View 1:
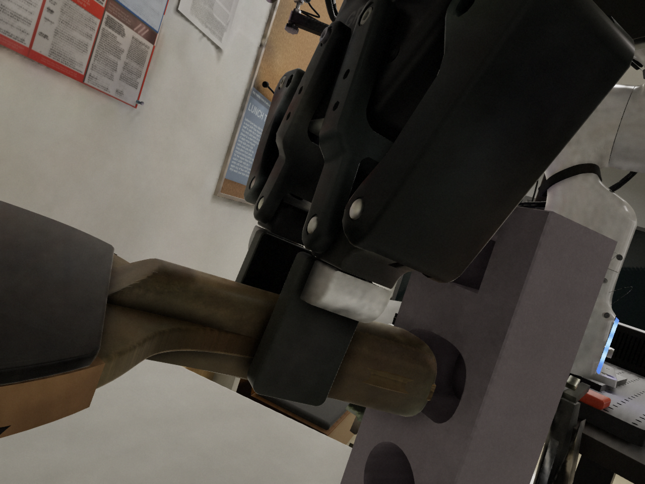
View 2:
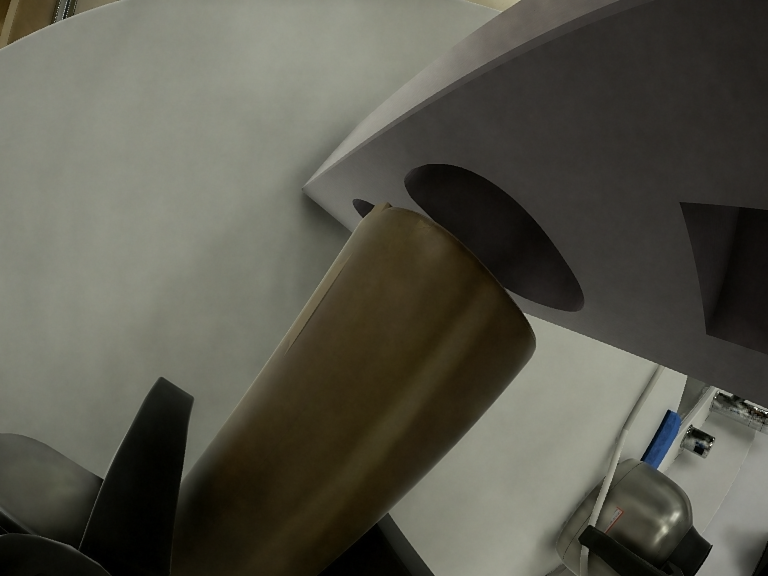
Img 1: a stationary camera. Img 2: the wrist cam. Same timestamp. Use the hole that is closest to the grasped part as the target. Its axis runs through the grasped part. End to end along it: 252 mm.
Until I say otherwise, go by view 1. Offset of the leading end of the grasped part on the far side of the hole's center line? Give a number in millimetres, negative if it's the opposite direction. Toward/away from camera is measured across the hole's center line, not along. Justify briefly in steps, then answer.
View 1: leading end at (405, 370), hole at (426, 373)
View 2: leading end at (456, 278), hole at (494, 245)
Let g be the gap along the axis, d the offset away from view 1's camera, and s the offset downward in view 1
s ≈ 0.3 mm
In view 1 it looks 7.1 mm out along the axis: 0.72 g + 0.7 d = 7.1
In view 2 it looks 7.6 mm out along the axis: 0.94 g - 0.09 d + 0.34 s = 7.6
Solving: g = 8.1 mm, d = 1.8 mm
Answer: 1.8
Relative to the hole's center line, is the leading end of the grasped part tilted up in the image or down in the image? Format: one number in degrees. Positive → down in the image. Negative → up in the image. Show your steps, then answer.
Leading end at (405, 370)
50 mm back along its center line: (278, 340)
If it were straight, that would be at (279, 352)
The difference has a component of 12.0 px up in the image
At about 3.41 px/mm, that's 12.0 / 3.41 = 3.5 mm
Its tail end leans asin(3.5 / 50) = 4° that way, so its leading end points down in the image
Answer: 4
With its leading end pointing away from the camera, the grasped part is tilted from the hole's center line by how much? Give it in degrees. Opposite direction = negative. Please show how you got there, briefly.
If it were straight, the grasped part would be seen about 48° from end-on
It's seen about 51° from end-on
Its tail end leans 51 - 48 = 3° away from the camera, so its leading end points toward the camera
Answer: -3
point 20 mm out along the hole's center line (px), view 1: (382, 366)
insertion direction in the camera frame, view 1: [0.84, 0.25, 0.47]
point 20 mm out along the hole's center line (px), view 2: (421, 346)
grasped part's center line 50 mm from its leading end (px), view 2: (262, 510)
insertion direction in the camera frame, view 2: [0.60, -0.79, 0.07]
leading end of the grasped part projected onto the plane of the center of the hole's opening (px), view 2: (485, 238)
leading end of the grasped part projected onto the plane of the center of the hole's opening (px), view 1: (422, 373)
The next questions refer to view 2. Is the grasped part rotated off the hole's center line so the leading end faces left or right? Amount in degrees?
right, 1 deg
